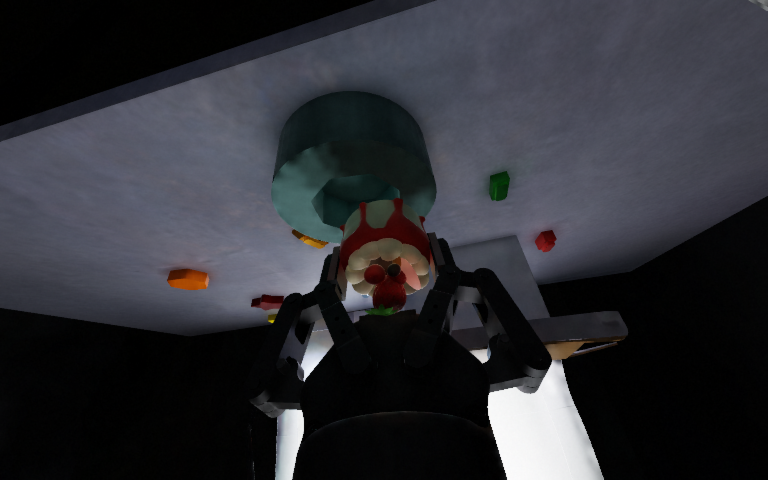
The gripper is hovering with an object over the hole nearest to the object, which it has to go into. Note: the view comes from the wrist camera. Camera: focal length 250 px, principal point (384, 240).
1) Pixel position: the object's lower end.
(383, 234)
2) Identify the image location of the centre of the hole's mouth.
(357, 206)
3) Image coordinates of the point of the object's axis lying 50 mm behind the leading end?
(387, 283)
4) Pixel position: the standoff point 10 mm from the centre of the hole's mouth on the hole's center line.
(357, 217)
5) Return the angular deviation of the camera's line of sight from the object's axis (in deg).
41°
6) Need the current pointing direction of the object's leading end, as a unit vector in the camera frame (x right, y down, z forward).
[-0.06, -0.67, 0.74]
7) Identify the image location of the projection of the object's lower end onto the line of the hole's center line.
(358, 227)
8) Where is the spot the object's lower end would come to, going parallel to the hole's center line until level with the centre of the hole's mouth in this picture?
(380, 214)
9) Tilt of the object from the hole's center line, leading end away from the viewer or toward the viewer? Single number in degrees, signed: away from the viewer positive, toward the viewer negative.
18
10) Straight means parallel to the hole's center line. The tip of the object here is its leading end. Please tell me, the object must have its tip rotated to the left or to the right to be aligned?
To the left.
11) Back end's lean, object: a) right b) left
b
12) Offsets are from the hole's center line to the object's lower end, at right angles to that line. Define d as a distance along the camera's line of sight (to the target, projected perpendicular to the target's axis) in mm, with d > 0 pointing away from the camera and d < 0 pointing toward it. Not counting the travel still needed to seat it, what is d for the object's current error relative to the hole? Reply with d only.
13.0
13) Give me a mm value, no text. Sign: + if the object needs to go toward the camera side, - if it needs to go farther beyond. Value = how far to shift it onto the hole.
13.0
